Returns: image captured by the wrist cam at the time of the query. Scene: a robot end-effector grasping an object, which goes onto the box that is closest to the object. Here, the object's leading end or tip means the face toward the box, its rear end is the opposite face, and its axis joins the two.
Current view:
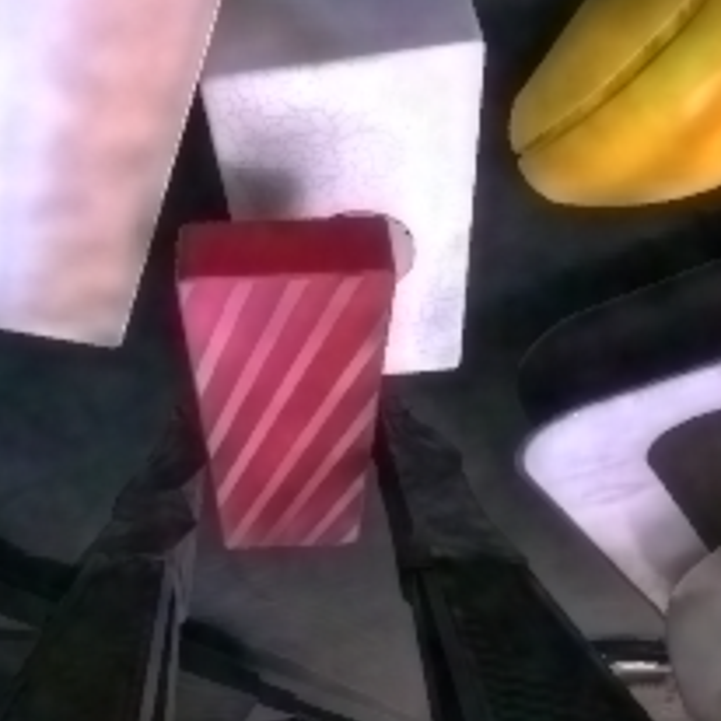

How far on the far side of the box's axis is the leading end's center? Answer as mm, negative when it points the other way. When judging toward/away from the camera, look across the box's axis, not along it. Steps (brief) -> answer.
Leading end at (286, 393), box at (354, 259)
Gap along the axis ≈ 17.6 mm
Pushed straight on, it lands at (283, 305)
Its miss has a component of 40.7 px further from the camera
Scale that way ≈ 4.11 px/mm
Offset = 40.7 / 4.11 = 9.9 mm
So: 9.9
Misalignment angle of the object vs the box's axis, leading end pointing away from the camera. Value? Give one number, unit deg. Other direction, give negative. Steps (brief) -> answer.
If it were straight, the object would be seen about 56° from end-on
It's seen about 57° from end-on
Its rear end leans 57 - 56 = 1° further from the camera, so its leading end points nearer to the camera
So: -1
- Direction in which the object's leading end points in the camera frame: [-0.03, -0.81, 0.58]
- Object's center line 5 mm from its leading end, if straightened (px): (287, 420)
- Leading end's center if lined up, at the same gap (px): (363, 349)
